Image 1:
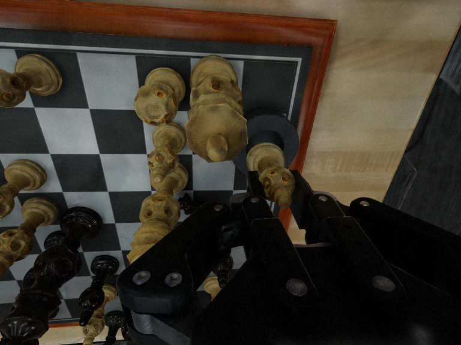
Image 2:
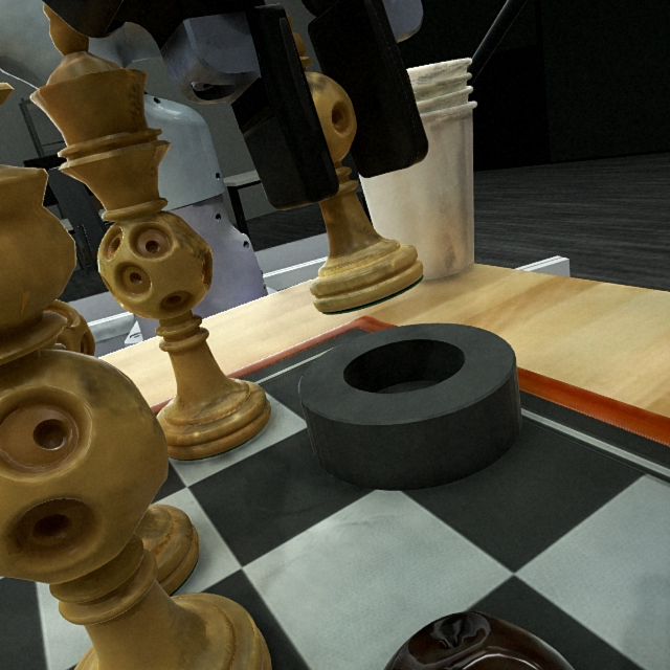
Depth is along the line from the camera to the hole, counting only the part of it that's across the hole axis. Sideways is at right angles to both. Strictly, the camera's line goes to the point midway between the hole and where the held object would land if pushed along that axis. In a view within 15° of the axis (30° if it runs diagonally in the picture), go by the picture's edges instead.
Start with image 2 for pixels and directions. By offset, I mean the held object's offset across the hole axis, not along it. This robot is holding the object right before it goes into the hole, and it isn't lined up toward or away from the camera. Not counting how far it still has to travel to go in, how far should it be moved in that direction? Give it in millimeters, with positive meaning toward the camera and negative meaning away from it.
-1.9 mm
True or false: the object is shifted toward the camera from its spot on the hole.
True
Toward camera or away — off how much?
1.9 mm toward the camera.
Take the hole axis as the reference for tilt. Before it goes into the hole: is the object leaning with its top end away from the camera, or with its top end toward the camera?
away
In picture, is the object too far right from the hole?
No
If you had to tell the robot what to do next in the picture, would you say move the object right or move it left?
I'd say move it right.
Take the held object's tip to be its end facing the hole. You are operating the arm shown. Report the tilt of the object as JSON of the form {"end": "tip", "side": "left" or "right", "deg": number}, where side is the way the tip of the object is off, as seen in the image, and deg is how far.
{"end": "tip", "side": "right", "deg": 8}
